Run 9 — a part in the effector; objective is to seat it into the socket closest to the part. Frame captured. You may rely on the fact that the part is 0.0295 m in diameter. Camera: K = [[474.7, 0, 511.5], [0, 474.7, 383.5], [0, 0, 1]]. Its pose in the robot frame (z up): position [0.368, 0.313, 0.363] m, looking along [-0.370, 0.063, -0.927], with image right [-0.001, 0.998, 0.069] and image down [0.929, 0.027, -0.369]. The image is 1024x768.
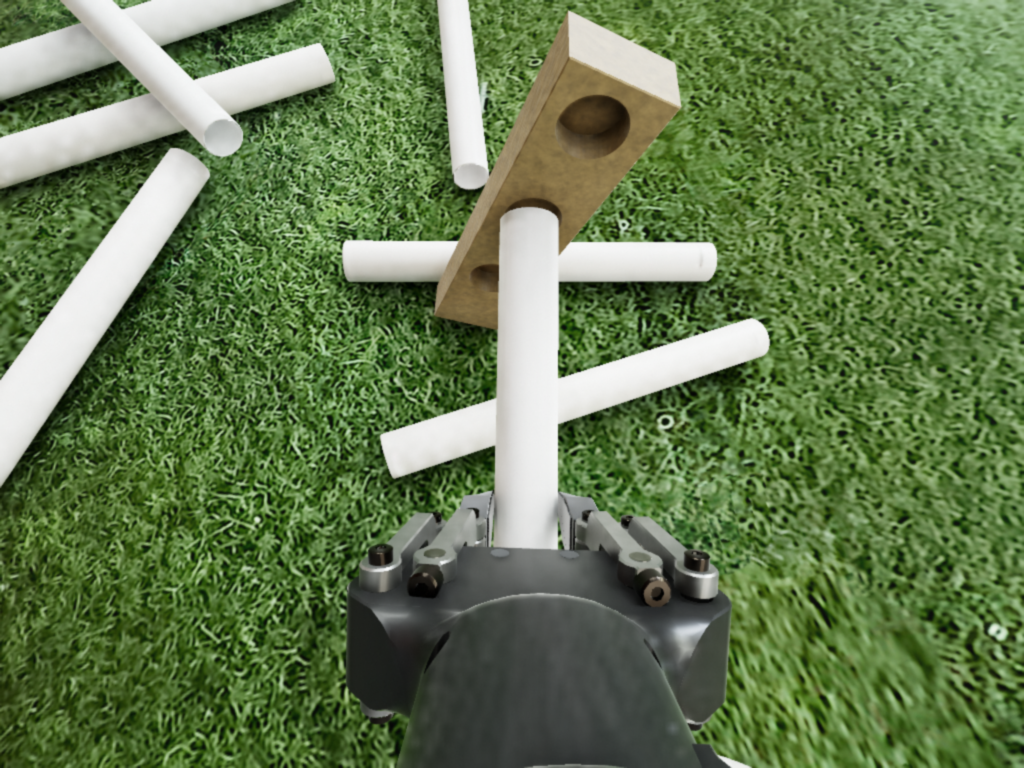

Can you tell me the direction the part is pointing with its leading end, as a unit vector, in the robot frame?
[-0.97, 0.00, 0.23]
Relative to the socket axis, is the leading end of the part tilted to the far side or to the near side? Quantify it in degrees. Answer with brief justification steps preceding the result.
If it were straight, the part would be seen about 49° from end-on
It's seen about 63° from end-on
Its back end leans 63 - 49 = 14° to the far side, so its leading end points to the near side
=> 14° to the near side
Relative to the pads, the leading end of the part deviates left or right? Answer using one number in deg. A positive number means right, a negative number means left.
0
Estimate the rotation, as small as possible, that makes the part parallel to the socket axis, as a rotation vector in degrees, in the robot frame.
[0, -13, -2]
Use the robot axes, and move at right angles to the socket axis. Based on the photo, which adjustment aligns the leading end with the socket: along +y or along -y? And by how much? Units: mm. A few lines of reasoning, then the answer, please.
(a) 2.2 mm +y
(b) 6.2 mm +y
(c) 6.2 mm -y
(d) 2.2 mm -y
Move right ≈ 1.9 mm, along [0.03, 1.00, 0.09]
Move to the far side ≈ 3.4 mm, along [0.00, 0.09, -1.00]
y: 1.9 × 1.0 + 3.4 × 0.09 = 2.2 mm
=> a
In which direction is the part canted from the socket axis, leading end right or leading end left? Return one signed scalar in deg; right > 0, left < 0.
-1
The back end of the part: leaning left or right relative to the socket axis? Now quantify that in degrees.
1° right
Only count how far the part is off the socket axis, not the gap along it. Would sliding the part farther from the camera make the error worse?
No
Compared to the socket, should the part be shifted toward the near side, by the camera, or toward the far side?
Toward the far side, 3.4 mm.
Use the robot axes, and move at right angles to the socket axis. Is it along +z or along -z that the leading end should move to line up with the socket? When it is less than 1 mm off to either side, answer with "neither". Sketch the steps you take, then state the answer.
Move right ≈ 1.9 mm, along [0.03, 1.00, 0.09]
Move to the far side ≈ 3.4 mm, along [0.00, 0.09, -1.00]
z: 1.9 × 0.09 + 3.4 × -1.0 = -3.2 mm
=> -z
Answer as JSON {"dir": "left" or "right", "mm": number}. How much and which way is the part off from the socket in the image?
{"dir": "left", "mm": 1.9}
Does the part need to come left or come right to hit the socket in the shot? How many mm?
Right, 1.9 mm
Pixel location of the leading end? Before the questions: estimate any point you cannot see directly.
[529, 221]
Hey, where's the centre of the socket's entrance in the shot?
[532, 219]
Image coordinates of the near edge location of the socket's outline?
[533, 197]
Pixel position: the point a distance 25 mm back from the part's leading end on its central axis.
[528, 268]
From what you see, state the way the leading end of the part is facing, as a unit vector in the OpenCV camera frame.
[0.02, -0.99, 0.14]
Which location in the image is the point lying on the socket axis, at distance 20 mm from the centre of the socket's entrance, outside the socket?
[532, 251]
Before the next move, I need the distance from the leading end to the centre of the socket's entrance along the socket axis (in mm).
4.3
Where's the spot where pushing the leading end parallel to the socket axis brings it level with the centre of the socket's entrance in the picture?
[529, 214]
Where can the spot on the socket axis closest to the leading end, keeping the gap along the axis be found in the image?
[532, 226]
